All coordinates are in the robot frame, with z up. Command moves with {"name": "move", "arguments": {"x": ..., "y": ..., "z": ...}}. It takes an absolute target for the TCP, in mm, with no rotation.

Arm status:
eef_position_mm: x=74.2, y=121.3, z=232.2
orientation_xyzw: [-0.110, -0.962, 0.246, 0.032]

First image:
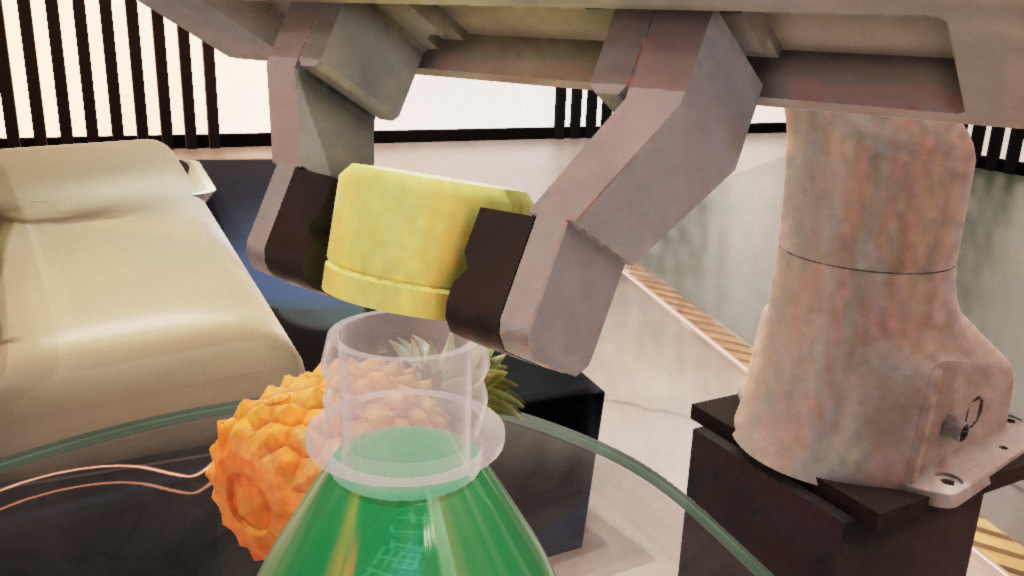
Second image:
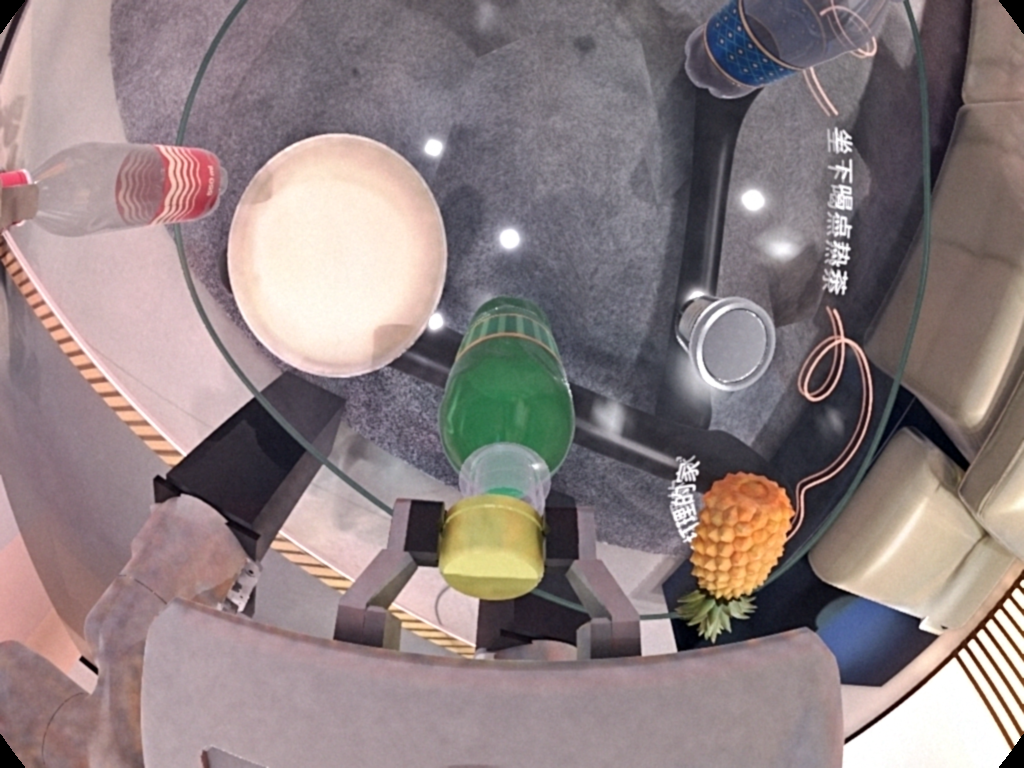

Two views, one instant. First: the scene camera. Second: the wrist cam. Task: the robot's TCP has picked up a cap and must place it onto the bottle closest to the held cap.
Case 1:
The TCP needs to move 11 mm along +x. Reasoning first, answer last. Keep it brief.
Now at x=74.2, y=121.3, z=232.2
Move by x=11.0, y=0.0, z=0.0
x: 74.2 + 11.0 = 85.2
y: 121.3 + 0.0 = 121.3
z: 232.2 + 0.0 = 232.2
So: {"name": "move", "arguments": {"x": 85.2, "y": 121.3, "z": 232.2}}
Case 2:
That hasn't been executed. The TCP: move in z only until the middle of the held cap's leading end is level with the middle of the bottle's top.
{"name": "move", "arguments": {"x": 74.2, "y": 121.3, "z": 226.0}}
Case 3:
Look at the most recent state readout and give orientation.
[-0.110, -0.962, 0.246, 0.032]
